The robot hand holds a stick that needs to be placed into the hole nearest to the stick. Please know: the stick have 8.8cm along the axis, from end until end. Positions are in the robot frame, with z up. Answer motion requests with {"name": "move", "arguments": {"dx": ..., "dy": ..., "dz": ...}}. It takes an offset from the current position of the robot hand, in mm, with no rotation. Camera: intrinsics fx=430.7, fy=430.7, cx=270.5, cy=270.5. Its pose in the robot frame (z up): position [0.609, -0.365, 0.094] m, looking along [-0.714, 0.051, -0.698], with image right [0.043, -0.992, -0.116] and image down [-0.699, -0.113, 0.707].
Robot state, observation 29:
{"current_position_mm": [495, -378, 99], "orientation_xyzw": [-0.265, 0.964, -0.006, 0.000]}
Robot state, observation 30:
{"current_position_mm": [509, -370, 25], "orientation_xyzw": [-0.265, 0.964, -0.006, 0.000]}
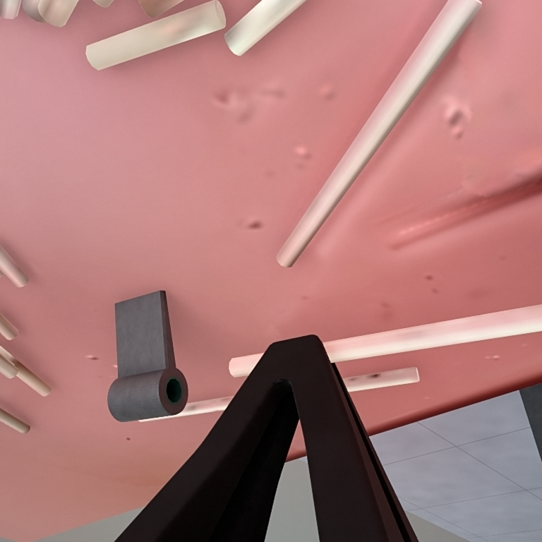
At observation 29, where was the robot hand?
[495, -378, 99]

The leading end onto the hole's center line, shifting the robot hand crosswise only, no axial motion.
{"name": "move", "arguments": {"dx": -3, "dy": -2, "dz": 2}}

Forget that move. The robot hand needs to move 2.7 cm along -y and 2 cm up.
{"name": "move", "arguments": {"dx": 0, "dy": -27, "dz": 20}}
